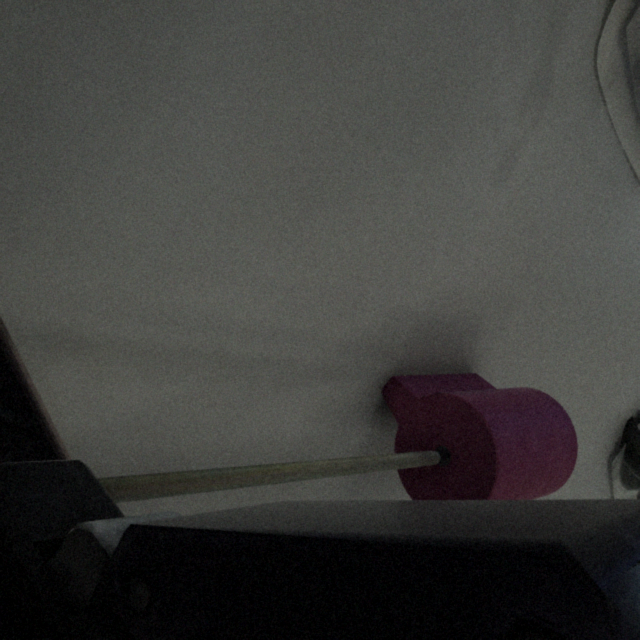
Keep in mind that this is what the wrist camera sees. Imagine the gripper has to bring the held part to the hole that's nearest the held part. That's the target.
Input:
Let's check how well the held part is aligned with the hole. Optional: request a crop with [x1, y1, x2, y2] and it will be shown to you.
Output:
[370, 410, 470, 510]
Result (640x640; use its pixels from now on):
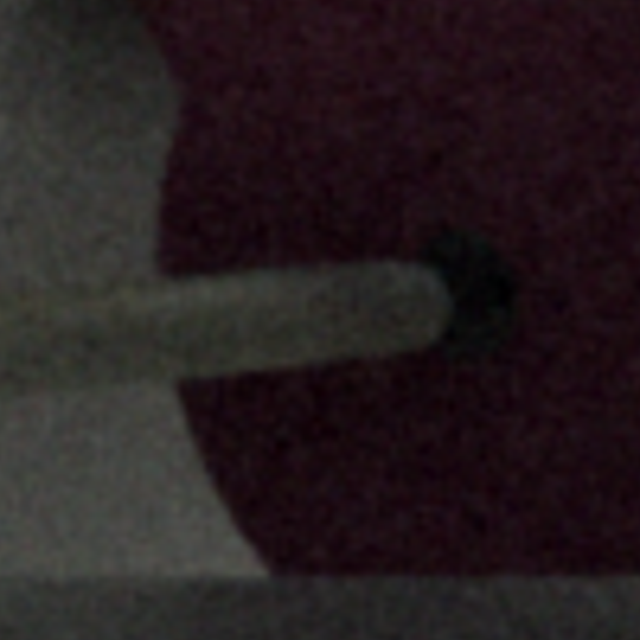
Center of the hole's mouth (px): (462, 295)
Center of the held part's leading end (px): (425, 303)
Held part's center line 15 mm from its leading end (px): (256, 320)

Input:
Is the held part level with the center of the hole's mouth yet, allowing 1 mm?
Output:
Yes
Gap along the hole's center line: 0.8 mm
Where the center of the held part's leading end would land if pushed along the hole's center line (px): (434, 301)

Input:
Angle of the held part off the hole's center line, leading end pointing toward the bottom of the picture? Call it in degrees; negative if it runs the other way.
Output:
2.1

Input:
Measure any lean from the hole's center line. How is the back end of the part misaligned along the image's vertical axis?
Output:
Tilted up

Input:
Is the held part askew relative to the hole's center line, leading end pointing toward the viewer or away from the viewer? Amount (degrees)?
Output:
4.9° away

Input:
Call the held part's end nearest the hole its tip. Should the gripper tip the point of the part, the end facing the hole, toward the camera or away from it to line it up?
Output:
Toward the camera

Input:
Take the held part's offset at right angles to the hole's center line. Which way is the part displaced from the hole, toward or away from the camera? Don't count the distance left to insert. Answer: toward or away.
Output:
away
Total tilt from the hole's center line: 5.3°
